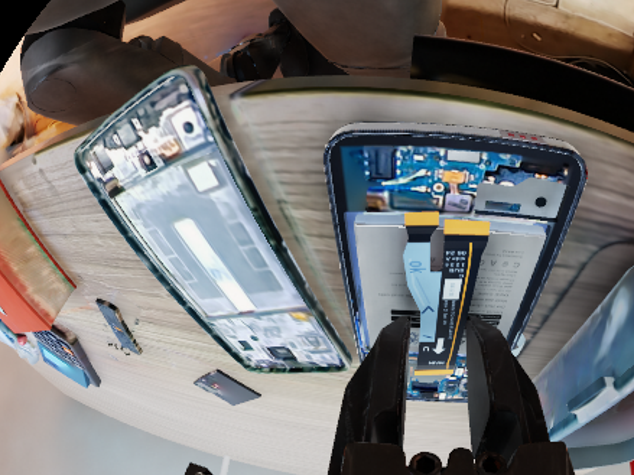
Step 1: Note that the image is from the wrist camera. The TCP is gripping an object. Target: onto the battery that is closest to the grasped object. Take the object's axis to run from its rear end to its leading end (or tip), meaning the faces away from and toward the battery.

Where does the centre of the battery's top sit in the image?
(443, 303)

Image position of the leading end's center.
(442, 316)

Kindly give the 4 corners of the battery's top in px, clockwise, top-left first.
(351, 223), (548, 234), (500, 354), (371, 349)

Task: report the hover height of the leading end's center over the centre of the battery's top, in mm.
2.8 mm

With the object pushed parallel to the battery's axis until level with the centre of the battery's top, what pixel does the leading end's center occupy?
(442, 310)

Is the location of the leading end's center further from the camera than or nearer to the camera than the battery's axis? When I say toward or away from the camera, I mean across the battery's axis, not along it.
Further
